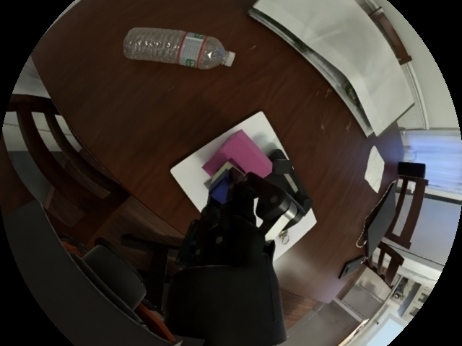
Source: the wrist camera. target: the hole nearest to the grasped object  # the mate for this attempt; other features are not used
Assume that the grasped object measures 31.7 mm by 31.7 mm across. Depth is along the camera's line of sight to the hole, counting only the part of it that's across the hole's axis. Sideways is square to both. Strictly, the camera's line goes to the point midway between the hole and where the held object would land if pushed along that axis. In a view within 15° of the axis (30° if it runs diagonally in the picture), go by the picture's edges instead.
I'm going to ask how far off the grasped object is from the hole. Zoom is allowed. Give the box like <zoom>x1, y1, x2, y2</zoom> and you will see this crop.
<zoom>190, 110, 290, 210</zoom>
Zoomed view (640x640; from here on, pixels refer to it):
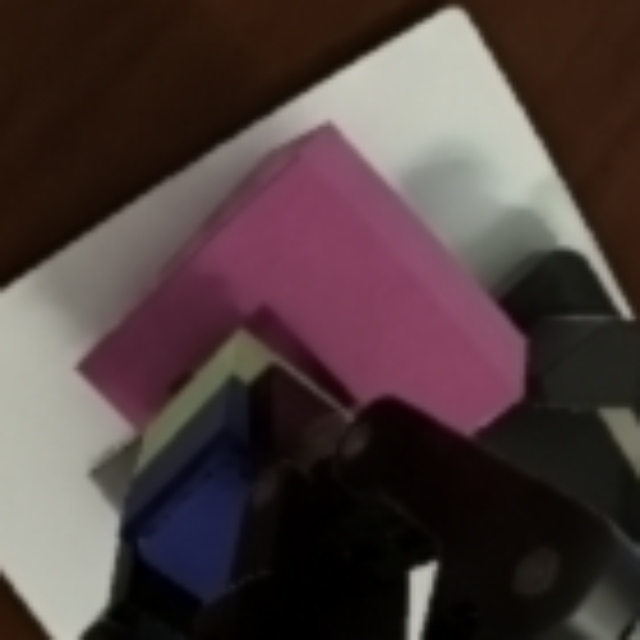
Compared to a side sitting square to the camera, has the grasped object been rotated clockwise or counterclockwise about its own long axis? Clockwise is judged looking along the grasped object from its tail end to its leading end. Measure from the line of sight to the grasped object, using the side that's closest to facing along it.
clockwise
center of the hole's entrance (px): (265, 400)
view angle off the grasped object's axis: 30.8°
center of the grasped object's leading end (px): (250, 422)
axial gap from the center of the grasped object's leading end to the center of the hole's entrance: 10.2 mm
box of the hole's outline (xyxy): [166, 301, 369, 489]
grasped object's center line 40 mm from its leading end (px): (235, 536)
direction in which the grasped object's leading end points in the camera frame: [0.06, -0.49, 0.87]
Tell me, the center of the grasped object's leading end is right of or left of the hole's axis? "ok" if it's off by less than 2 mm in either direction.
ok
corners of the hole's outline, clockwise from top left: (166, 388), (264, 301), (369, 412), (265, 489)
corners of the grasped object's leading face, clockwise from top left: (241, 326), (356, 418), (259, 509), (147, 427)
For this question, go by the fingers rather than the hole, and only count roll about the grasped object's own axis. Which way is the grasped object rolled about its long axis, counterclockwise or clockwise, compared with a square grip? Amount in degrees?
counterclockwise, 3.0°
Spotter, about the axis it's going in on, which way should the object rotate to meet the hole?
Clockwise
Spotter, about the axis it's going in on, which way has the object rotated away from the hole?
Counterclockwise
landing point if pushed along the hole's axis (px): (263, 401)
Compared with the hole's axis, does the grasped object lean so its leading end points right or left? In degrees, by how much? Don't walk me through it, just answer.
left, 11.1°
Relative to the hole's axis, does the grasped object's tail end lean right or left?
right
